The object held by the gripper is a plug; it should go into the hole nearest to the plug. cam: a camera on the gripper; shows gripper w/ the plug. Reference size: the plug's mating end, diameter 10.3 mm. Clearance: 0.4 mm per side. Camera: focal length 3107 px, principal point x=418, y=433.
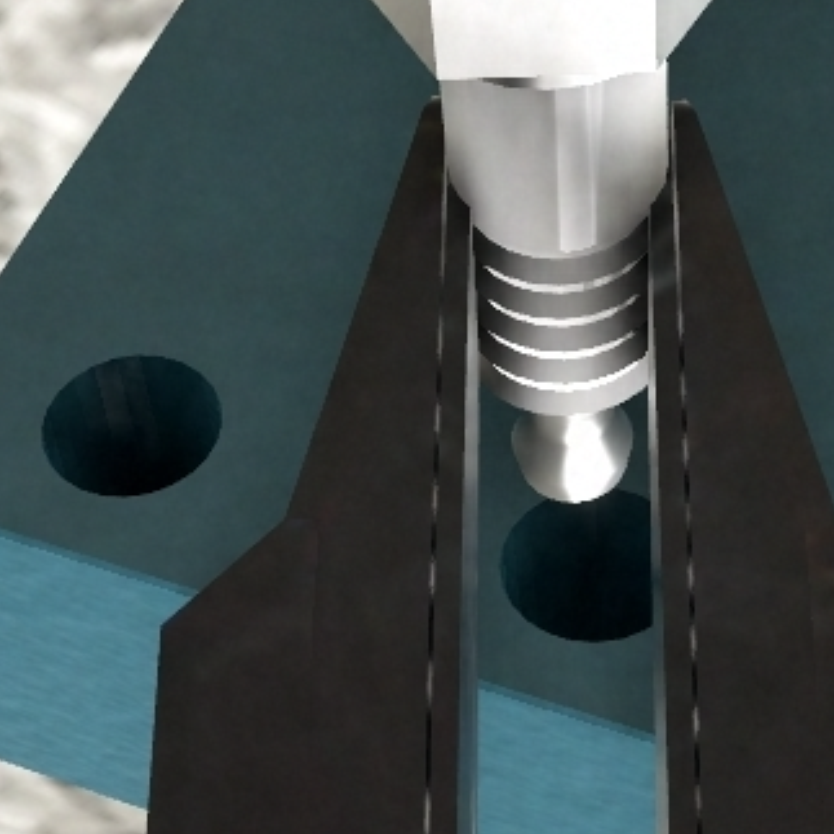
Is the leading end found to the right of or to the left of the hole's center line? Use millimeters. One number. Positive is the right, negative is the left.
-1
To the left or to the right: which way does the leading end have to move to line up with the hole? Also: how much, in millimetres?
Right, 1 mm
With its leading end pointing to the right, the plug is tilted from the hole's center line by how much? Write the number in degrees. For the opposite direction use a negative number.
-1
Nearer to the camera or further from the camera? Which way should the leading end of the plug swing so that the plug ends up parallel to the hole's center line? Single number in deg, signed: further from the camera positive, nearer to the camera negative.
1
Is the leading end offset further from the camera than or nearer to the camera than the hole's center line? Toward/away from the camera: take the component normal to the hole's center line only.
Nearer
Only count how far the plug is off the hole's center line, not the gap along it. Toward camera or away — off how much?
5 mm toward the camera.
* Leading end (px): x=573, y=460
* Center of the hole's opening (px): x=595, y=563
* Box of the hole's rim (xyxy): [499, 487, 691, 642]
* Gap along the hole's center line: 16 mm
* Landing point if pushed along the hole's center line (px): x=586, y=631
